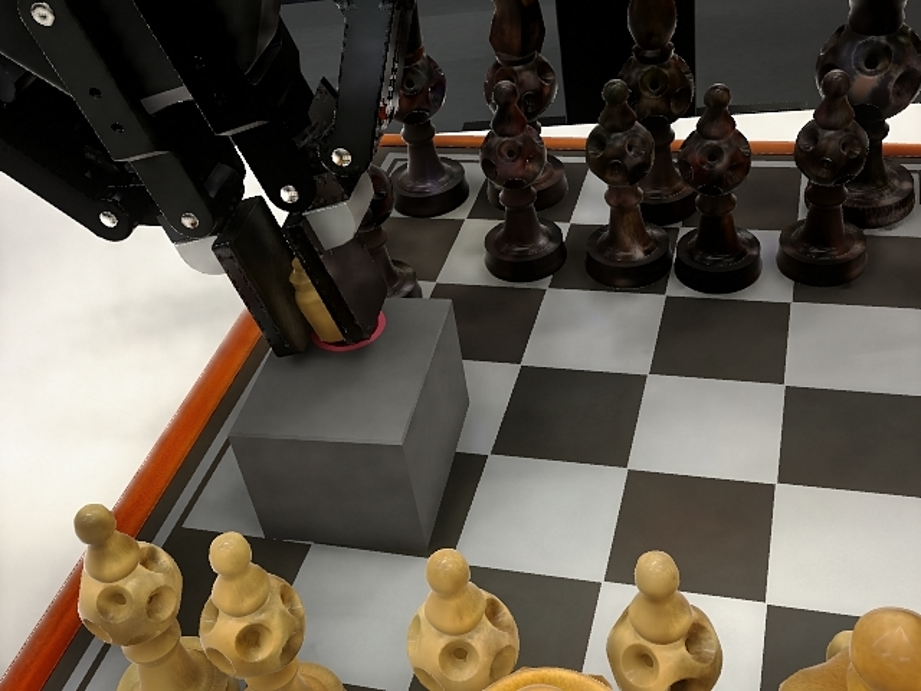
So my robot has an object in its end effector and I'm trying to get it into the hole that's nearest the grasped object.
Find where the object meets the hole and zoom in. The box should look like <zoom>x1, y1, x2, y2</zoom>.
<zoom>250, 260, 400, 410</zoom>
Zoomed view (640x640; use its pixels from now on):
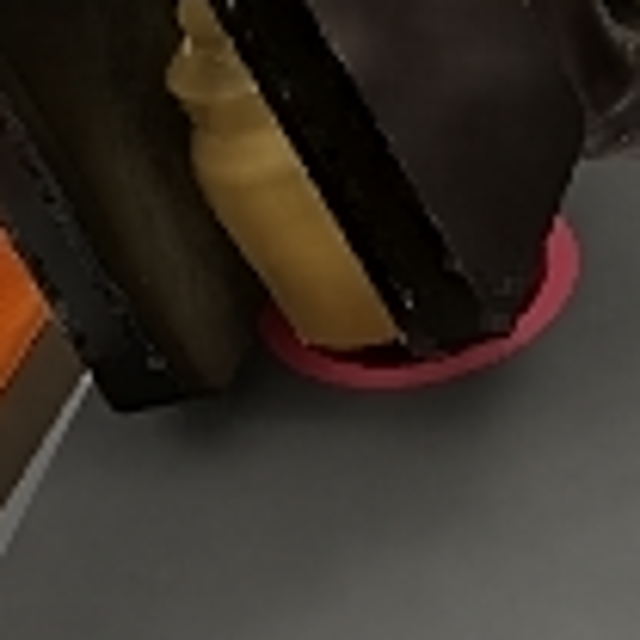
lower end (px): (397, 279)
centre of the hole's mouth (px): (416, 281)
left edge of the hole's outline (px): (285, 314)
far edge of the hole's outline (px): (397, 205)
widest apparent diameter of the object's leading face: 230 px
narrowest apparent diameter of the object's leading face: 115 px
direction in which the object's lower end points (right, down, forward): [0.37, 0.74, 0.55]
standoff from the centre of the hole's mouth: 2 mm
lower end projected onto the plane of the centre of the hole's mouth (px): (404, 304)
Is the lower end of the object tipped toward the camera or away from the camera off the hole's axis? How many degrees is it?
toward, 5.6°
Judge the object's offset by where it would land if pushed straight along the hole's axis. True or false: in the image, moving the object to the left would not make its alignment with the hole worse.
False
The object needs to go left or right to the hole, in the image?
Right
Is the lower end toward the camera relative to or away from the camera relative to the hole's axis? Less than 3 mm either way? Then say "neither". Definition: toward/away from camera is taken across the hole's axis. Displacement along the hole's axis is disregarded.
neither
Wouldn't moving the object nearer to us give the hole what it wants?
No
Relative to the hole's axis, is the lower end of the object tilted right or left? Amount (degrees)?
right, 13.3°
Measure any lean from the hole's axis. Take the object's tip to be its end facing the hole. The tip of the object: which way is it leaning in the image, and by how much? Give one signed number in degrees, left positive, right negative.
-13.3°
